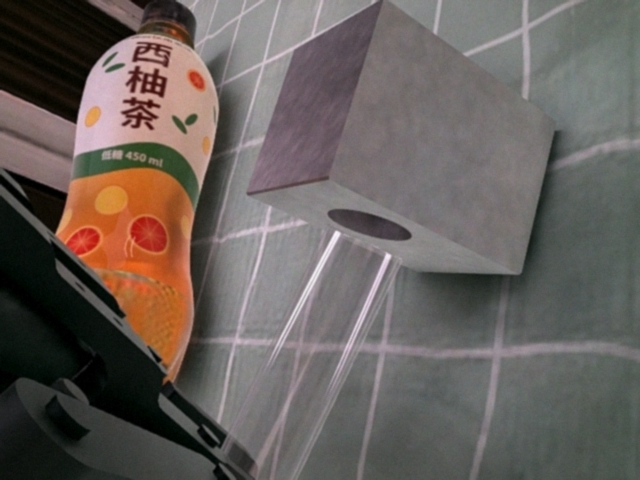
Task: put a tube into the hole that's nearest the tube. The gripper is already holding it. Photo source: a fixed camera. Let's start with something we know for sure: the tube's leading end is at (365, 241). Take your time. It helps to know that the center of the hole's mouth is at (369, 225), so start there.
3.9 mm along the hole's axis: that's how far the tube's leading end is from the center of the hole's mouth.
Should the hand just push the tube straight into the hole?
No. Tilt the tube's rear end 9 degrees right and 14 degrees toward the camera, pivoting on its leading end. Shift the tube 1 mm toward the camera. Then slide it straight in.
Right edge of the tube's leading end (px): (403, 259)
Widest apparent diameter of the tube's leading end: 84 px
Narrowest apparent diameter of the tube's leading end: 2 px
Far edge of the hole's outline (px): (366, 235)
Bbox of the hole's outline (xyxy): [327, 209, 411, 240]
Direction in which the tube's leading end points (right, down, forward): [0.43, -0.90, -0.05]
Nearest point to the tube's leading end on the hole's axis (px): (364, 240)
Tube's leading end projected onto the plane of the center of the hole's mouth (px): (369, 226)
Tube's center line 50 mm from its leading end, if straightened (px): (304, 452)
